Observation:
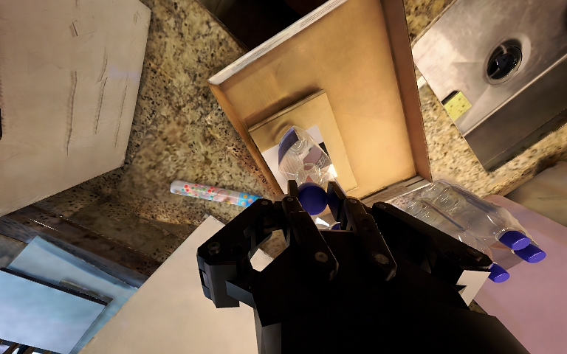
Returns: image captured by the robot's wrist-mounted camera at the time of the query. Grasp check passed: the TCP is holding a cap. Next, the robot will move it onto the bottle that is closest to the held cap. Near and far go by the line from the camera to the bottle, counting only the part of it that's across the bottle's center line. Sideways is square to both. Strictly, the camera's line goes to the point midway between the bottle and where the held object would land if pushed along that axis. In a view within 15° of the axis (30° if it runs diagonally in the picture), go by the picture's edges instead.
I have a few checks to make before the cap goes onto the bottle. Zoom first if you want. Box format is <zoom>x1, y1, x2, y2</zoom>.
<zoom>280, 120, 380, 220</zoom>
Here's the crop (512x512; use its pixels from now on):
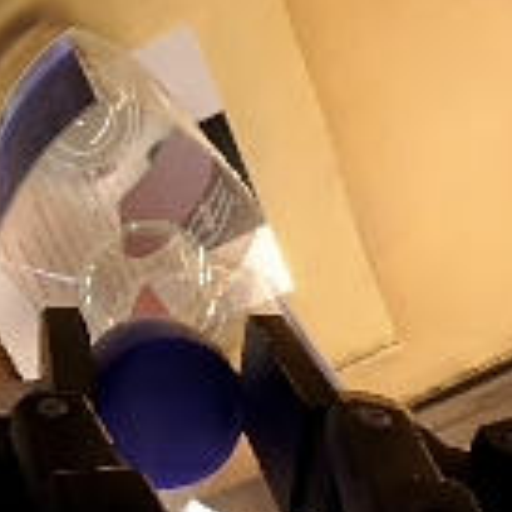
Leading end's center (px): (149, 385)
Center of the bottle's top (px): (158, 318)
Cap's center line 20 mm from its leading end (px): (167, 413)
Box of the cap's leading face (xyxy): [77, 313, 221, 455]
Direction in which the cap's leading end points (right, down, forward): [-0.02, -0.16, 0.99]
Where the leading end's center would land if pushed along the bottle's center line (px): (135, 339)
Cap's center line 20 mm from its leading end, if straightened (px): (167, 442)

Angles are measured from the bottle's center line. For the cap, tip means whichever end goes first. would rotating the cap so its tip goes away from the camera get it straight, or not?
no

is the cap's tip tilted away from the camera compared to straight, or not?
yes

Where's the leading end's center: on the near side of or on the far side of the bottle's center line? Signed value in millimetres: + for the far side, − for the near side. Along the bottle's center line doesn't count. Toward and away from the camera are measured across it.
+3
